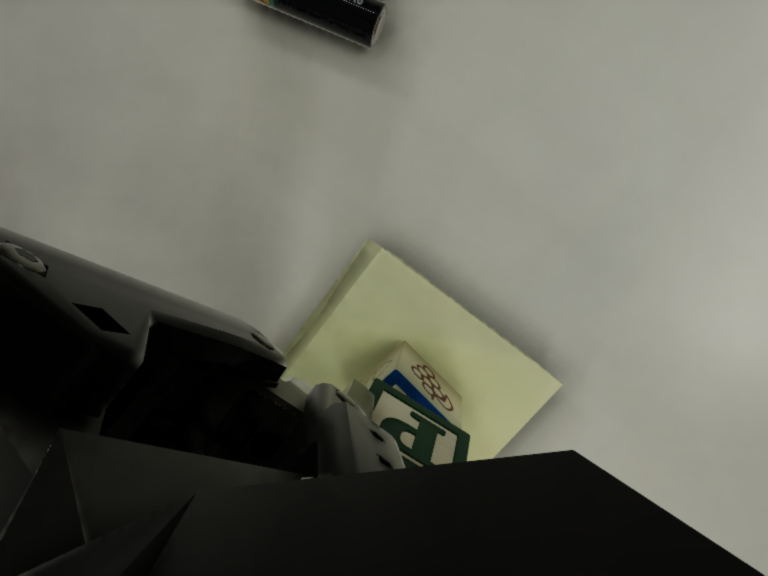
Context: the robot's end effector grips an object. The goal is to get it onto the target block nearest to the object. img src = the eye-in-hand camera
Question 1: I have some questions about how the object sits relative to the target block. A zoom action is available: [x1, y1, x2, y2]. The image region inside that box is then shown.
[270, 230, 590, 550]
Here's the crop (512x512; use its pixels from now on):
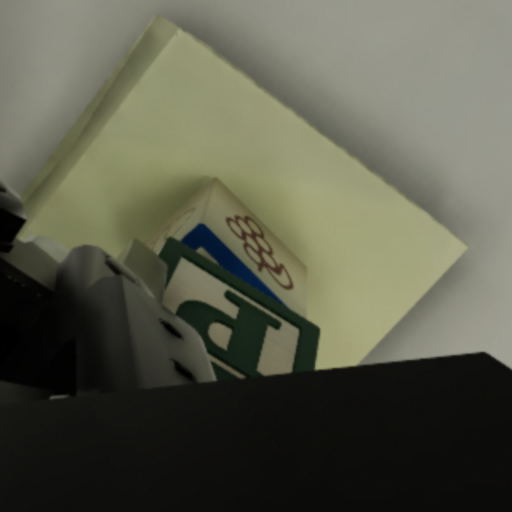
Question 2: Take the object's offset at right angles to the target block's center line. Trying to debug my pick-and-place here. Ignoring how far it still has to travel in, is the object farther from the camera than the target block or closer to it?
Closer
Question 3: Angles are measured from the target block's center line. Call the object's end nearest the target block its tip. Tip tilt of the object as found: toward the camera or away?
As found, the tip is tilted 3° toward the camera.
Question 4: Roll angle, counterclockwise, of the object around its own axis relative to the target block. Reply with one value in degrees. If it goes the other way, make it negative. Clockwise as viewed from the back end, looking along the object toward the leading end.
15
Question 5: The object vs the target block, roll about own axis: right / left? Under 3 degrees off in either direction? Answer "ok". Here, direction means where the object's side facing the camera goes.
Left
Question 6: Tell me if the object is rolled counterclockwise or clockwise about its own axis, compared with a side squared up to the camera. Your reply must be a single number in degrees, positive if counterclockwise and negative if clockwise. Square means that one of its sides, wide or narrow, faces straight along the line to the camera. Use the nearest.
-12
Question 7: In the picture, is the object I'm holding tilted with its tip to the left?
No
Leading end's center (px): (202, 345)
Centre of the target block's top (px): (200, 322)
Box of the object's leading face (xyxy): [90, 234, 321, 450]
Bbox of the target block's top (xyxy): [95, 221, 308, 417]
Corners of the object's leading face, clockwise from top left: (169, 234), (321, 327), (233, 450), (90, 361)
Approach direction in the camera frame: [0.13, -0.23, 0.96]
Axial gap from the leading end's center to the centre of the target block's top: 23.1 mm
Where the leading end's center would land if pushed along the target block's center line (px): (215, 287)
